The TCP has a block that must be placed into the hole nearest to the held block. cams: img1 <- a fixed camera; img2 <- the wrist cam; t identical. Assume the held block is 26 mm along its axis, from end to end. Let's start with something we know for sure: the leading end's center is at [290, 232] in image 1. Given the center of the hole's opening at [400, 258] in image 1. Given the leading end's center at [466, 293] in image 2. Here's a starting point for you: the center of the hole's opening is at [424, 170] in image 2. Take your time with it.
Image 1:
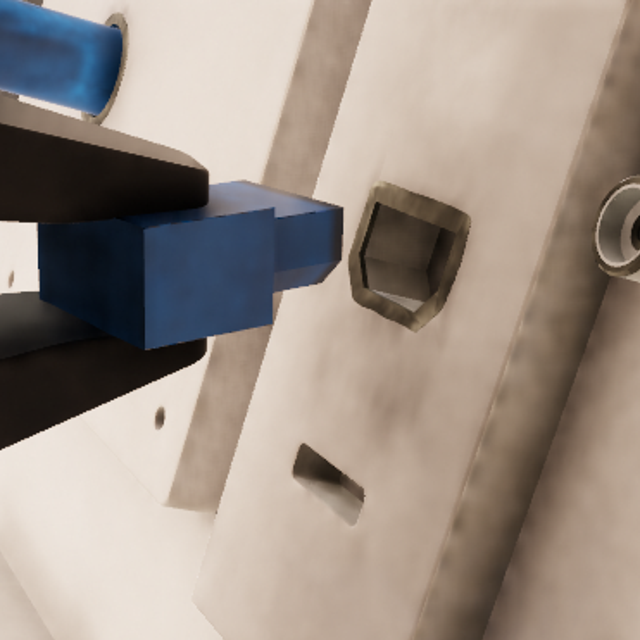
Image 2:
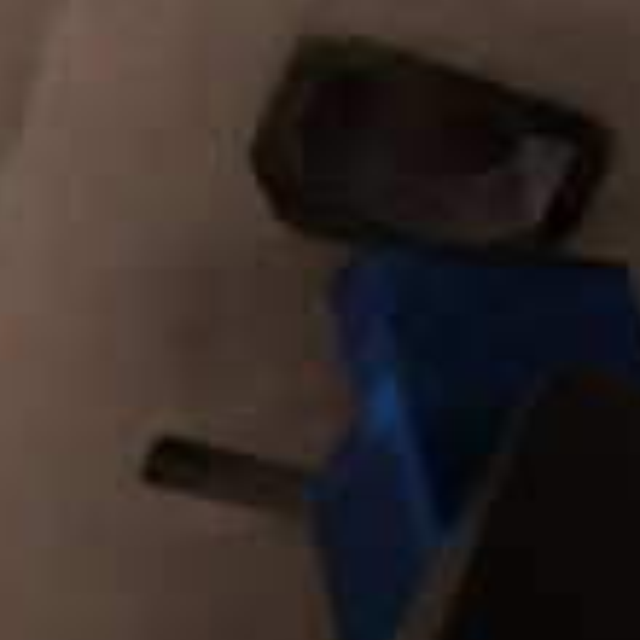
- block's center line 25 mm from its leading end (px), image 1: [92, 265]
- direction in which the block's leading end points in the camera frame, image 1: [0.84, -0.19, 0.51]
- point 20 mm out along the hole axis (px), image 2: [477, 342]
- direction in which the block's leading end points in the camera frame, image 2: [-0.28, -0.83, 0.49]
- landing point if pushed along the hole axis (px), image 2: [429, 174]
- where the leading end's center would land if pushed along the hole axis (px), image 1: [402, 260]

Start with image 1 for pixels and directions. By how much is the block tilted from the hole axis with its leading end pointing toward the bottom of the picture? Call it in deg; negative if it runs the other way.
-18

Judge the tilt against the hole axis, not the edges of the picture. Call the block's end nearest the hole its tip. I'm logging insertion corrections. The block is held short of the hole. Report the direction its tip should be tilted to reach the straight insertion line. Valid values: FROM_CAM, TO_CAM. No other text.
TO_CAM

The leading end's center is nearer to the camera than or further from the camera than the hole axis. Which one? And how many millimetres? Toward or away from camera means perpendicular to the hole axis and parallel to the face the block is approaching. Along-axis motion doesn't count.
nearer, 0.4 mm
